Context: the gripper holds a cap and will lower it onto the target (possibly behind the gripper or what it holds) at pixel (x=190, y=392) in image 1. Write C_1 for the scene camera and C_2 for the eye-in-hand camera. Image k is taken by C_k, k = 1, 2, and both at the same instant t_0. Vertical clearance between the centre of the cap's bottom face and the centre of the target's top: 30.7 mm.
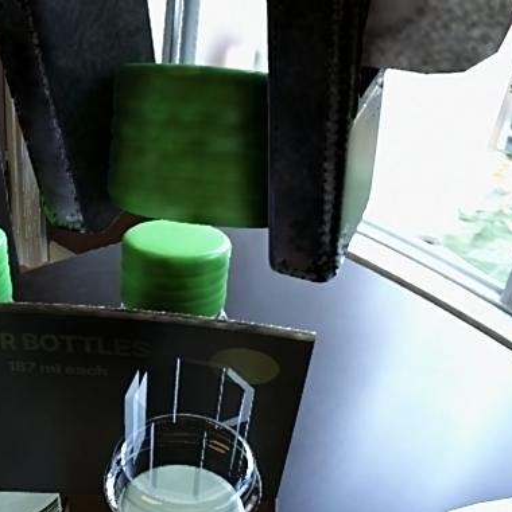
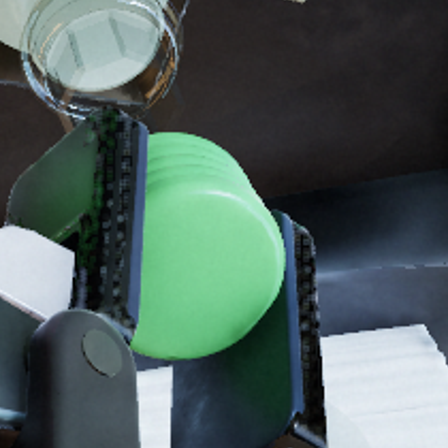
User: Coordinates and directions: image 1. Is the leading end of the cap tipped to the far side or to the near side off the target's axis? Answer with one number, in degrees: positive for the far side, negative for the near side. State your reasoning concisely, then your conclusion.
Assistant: If it were straight, the cap would be seen about 71° from end-on
It's seen about 78° from end-on
Its back end leans 78 - 71 = 7° to the far side, so its leading end points to the near side
Answer: -7
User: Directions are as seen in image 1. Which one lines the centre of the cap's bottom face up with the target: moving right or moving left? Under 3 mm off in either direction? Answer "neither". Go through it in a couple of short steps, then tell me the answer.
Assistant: Leading end at (208, 204), target at (190, 392)
Gap along the axis ≈ 30.7 mm
Pushed straight on, it lands at (190, 391)
Its miss has a component of 0.3 px left
Scale that way ≈ 6.44 px/mm
Offset = 0.3 / 6.44 = 0.0 mm
Answer: neither
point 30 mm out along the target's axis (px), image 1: (208, 210)
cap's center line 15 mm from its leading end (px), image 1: (220, 90)
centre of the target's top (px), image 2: (121, 107)
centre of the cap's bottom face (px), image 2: (158, 214)
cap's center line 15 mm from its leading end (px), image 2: (185, 268)
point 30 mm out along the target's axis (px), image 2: (157, 214)
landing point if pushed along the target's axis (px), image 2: (122, 105)
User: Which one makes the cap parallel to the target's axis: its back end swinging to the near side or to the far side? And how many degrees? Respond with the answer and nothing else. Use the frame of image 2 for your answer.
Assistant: far side, 6°
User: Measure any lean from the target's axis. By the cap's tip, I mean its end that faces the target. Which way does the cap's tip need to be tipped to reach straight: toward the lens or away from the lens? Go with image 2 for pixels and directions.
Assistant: Toward the lens, by 6°.
